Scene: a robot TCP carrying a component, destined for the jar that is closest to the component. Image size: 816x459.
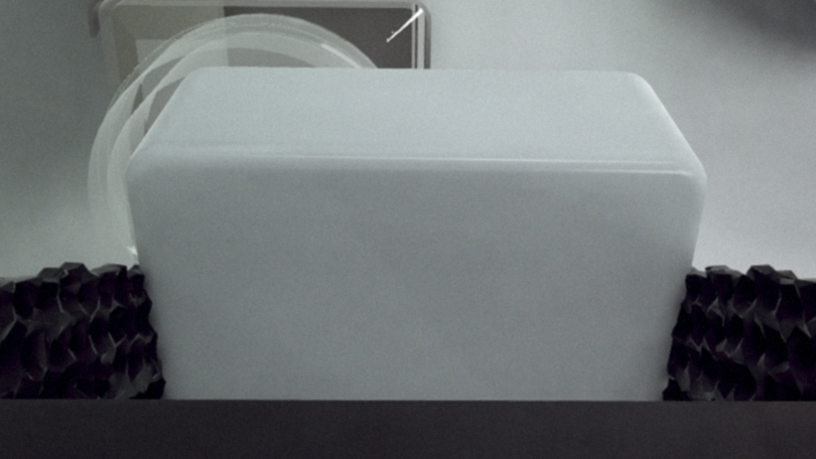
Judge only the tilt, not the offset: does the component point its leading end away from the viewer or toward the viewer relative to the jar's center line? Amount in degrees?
4 degrees toward
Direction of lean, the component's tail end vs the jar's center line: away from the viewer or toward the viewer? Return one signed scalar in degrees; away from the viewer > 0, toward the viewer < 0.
4
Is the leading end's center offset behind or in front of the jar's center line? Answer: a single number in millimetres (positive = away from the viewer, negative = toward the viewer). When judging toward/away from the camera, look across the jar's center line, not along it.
-5.6
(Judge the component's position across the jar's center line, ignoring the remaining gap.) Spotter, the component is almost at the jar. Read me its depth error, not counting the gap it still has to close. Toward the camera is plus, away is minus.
+5.6 mm
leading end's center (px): [413, 271]
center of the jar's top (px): [249, 205]
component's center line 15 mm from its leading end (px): [413, 337]
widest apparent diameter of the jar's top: 327 px
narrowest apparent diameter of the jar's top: 286 px
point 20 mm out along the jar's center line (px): [226, 265]
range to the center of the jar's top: 14.2 cm
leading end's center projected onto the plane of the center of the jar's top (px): [413, 205]
